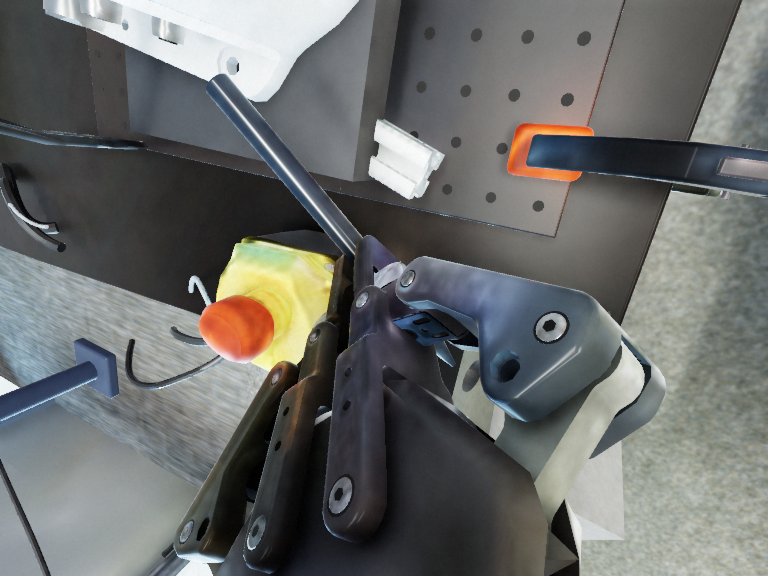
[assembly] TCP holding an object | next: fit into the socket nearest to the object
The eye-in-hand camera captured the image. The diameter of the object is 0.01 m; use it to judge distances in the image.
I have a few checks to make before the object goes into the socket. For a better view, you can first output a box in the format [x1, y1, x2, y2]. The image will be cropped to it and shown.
[400, 330, 500, 430]
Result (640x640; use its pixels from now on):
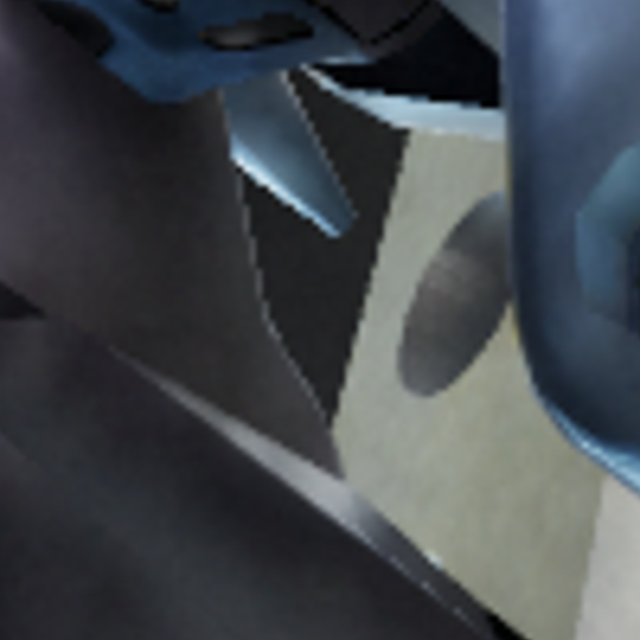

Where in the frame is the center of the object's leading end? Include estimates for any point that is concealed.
[345, 225]

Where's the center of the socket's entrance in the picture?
[463, 292]

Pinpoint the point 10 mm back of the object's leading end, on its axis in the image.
[252, 115]

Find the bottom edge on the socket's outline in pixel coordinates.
[409, 395]

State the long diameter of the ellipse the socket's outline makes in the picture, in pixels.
231

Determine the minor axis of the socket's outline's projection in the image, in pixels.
90

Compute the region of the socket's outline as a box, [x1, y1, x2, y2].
[398, 188, 531, 398]

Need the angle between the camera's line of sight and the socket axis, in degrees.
68

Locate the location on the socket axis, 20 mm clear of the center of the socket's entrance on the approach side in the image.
[206, 150]

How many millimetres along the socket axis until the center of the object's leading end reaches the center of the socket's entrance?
9 mm

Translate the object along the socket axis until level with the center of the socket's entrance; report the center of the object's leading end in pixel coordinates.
[462, 290]

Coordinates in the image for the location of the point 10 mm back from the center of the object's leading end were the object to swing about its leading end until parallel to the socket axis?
[216, 154]

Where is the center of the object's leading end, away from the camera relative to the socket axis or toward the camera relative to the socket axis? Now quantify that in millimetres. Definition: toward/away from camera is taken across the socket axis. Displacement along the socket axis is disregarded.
0 mm

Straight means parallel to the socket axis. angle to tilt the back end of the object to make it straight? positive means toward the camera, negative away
-6°

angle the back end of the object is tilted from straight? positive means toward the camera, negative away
+6°

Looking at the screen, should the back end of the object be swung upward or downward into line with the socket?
downward
